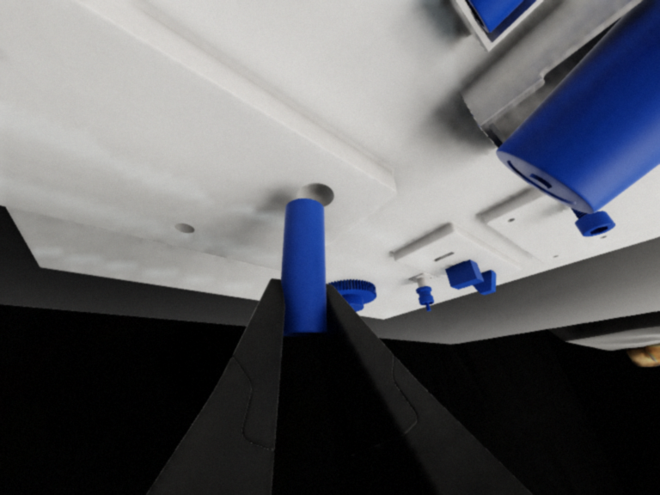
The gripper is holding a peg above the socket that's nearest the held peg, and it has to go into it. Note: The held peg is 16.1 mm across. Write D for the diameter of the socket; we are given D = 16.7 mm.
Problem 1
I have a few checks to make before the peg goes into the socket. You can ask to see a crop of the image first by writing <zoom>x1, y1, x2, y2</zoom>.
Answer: <zoom>140, 130, 440, 430</zoom>
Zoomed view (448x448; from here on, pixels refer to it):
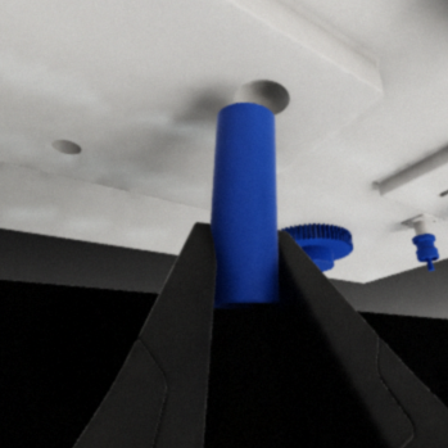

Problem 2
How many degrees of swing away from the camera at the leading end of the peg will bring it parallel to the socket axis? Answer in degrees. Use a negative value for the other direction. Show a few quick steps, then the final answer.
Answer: Leading end at [246, 118]
30 mm back along its center line: [244, 222]
If it were straight, that would be at [246, 218]
The difference has a component of 4.6 px away from the camera
At about 1.65 px/mm, that's 4.6 / 1.65 = 2.8 mm
Its tail end leans asin(2.8 / 30) = 5° that way, so its leading end points towards the camera
Answer: 5

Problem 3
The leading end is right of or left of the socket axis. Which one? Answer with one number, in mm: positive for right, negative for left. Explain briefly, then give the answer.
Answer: Leading end at [246, 118], socket at [262, 100]
Gap along the axis ≈ 12.0 mm
Pushed straight in, it lands at [246, 86]
Its miss has a component of 15.6 px left
Scale that way ≈ 3.33 px/mm
Offset = 15.6 / 3.33 = 4.7 mm
Answer: -4.7

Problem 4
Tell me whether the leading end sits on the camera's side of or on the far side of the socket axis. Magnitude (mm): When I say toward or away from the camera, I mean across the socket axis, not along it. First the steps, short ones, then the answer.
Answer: Leading end at [246, 118], socket at [262, 100]
Gap along the axis ≈ 12.0 mm
Pushed straight in, it lands at [246, 86]
Its miss has a component of 13.6 px towards the camera
Scale that way ≈ 2.31 px/mm
Offset = 13.6 / 2.31 = 5.9 mm
Answer: camera's side, 5.9 mm

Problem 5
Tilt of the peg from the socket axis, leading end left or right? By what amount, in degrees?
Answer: right, 1°

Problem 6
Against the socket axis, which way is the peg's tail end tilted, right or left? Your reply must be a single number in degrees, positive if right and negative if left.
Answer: -1
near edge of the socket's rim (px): [262, 80]
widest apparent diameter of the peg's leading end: 58 px
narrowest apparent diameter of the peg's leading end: 33 px
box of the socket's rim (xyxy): [234, 80, 289, 117]
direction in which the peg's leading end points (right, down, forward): [-0.03, -0.91, 0.42]
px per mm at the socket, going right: 3.2
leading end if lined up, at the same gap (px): [263, 131]
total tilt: 5°
